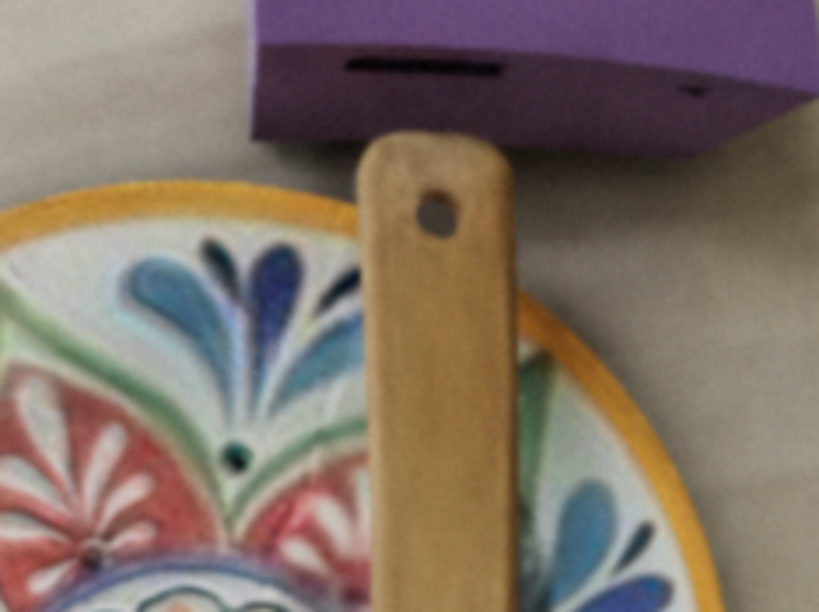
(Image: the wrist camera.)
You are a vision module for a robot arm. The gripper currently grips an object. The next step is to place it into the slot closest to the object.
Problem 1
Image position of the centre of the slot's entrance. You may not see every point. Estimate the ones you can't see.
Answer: x=426, y=66
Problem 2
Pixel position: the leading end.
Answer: x=433, y=139
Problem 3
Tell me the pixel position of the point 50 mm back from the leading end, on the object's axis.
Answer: x=439, y=418
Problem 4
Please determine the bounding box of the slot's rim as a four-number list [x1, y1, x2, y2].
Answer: [343, 57, 510, 77]
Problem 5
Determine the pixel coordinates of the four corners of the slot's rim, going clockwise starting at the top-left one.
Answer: x=348, y=57, x=510, y=64, x=499, y=77, x=343, y=71
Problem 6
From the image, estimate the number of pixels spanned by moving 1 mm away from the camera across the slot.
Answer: 1.8
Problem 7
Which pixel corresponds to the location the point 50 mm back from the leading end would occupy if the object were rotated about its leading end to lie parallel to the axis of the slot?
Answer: x=443, y=421
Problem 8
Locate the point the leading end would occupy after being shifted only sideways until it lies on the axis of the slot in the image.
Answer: x=430, y=143
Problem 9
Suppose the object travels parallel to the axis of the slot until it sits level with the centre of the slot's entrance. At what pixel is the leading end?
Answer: x=428, y=61
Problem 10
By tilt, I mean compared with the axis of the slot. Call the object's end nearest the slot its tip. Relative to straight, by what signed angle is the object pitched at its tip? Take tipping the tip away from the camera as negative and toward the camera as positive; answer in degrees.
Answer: -8°
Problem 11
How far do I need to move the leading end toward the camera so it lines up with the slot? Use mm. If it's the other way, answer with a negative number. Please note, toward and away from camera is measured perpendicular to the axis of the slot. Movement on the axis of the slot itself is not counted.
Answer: -2.7
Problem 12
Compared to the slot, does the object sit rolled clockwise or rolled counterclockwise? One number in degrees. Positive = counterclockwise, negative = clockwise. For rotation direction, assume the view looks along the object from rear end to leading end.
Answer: 2
